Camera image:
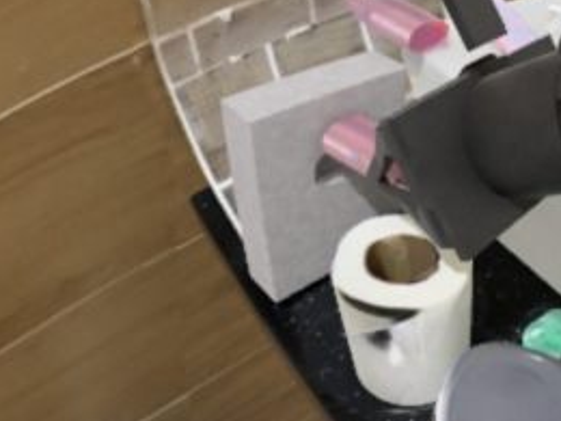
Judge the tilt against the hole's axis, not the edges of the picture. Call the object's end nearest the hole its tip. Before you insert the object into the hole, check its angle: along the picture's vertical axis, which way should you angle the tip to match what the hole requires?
Up
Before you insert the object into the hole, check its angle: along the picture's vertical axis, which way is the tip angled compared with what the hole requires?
Down
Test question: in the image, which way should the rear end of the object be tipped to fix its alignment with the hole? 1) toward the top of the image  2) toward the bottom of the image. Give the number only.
2
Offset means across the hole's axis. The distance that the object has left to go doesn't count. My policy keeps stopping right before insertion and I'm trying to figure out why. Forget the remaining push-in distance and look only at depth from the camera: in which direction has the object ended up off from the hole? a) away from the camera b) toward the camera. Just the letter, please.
b
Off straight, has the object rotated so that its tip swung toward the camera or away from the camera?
Toward the camera
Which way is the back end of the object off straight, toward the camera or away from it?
Away from the camera, by 4.4°.
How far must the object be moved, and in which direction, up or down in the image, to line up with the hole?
16.5 mm down
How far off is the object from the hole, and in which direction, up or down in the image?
16.5 mm up
